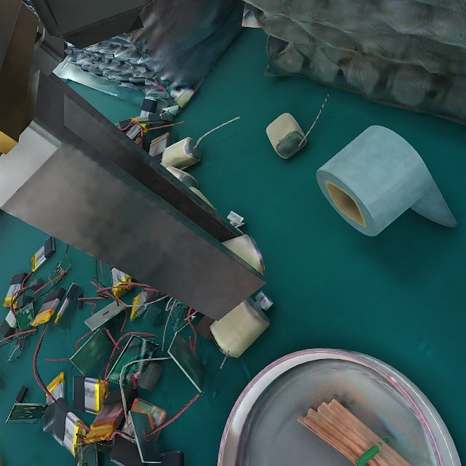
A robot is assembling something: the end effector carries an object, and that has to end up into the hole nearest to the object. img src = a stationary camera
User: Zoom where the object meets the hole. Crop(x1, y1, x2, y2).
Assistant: crop(200, 130, 400, 330)
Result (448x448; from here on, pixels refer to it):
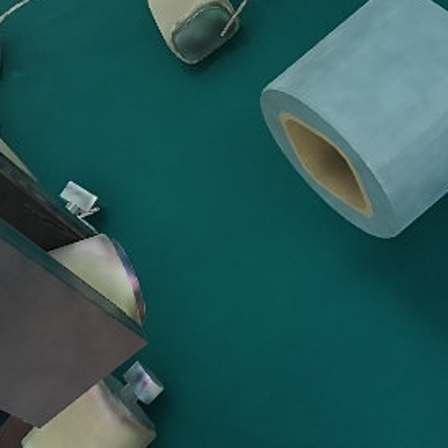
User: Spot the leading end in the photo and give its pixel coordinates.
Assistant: [131, 279]
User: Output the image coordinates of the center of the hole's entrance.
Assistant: [325, 164]
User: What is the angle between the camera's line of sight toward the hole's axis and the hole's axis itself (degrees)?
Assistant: 73
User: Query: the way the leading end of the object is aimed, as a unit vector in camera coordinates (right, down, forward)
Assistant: [0.94, -0.34, 0.09]
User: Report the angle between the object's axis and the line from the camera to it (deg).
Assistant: 82
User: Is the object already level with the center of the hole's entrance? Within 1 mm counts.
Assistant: No
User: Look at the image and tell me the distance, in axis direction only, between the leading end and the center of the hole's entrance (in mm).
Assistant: 37
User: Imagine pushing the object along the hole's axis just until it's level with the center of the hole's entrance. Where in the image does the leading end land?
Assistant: [299, 138]
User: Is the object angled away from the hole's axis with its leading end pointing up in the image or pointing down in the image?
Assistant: Down
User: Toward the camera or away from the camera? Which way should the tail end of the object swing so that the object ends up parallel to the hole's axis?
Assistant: Away
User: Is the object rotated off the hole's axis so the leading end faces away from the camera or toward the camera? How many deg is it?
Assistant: 4 deg away
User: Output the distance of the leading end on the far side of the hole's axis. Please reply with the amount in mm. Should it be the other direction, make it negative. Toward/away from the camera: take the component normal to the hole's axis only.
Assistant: 1
